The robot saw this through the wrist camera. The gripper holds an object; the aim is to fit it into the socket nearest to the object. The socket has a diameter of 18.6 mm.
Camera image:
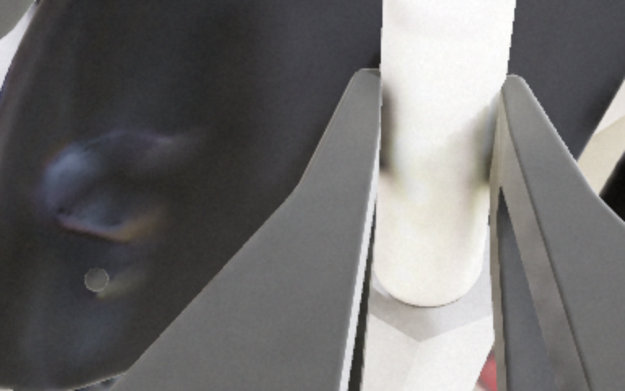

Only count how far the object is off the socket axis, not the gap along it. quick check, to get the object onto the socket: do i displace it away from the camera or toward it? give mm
away from the camera, 4.2 mm
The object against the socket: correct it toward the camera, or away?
away
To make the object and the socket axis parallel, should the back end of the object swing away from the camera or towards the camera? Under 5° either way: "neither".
neither
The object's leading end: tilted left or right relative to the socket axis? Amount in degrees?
10.0° right
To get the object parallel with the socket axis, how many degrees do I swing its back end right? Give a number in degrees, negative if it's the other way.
10.0
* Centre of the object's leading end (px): [426, 272]
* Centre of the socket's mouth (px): [417, 258]
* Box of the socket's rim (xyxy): [356, 212, 476, 308]
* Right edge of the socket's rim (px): [474, 279]
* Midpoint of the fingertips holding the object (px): [437, 103]
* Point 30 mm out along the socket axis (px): [466, 120]
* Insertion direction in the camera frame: [-0.27, 0.74, 0.62]
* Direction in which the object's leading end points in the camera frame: [-0.10, 0.76, 0.64]
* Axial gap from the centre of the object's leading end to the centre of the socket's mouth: 2.5 mm
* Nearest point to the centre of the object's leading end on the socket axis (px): [420, 248]
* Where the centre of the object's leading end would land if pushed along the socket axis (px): [422, 283]
